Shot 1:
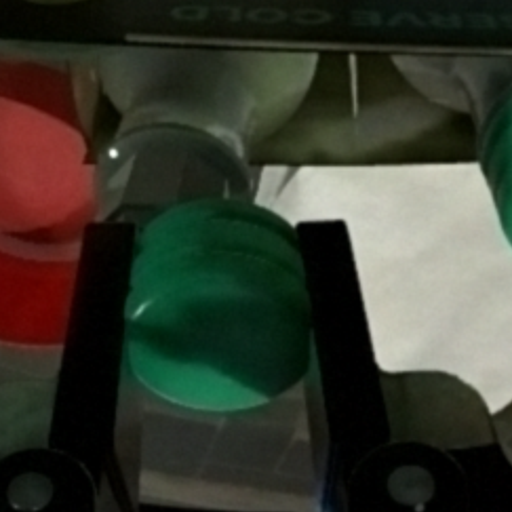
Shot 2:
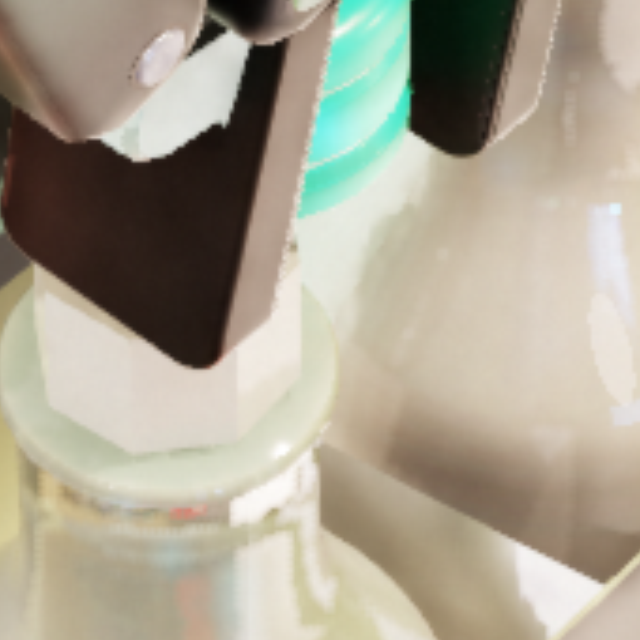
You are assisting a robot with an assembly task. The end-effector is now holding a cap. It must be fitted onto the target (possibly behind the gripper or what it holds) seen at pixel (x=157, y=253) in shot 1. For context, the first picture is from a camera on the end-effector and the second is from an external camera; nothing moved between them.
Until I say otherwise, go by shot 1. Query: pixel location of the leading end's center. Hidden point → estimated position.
(220, 269)
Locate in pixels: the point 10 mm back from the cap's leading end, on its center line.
(219, 317)
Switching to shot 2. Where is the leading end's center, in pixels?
(237, 114)
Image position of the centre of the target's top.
(165, 236)
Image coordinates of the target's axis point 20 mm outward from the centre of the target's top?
(164, 53)
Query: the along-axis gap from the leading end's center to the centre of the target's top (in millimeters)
4.4
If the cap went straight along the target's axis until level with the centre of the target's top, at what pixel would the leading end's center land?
(237, 153)
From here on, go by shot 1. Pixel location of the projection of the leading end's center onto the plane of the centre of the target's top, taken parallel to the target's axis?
(223, 249)
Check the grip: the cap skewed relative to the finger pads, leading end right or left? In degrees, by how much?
0.9° right
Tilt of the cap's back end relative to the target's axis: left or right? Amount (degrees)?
3.5° right
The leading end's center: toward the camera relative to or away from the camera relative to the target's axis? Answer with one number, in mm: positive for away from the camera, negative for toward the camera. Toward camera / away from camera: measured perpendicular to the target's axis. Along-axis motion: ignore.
-3.1
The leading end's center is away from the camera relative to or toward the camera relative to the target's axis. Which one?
toward
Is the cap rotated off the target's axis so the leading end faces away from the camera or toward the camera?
away
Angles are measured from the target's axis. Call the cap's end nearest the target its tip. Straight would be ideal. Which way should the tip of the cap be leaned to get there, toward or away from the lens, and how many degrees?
Toward the lens, 4.5°
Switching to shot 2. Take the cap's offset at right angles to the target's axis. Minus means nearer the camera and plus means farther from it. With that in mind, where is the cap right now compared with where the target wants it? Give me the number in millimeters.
+8.2 mm
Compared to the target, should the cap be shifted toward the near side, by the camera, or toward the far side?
Toward the near side, 8.2 mm.
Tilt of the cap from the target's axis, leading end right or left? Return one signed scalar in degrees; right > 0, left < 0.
0.0
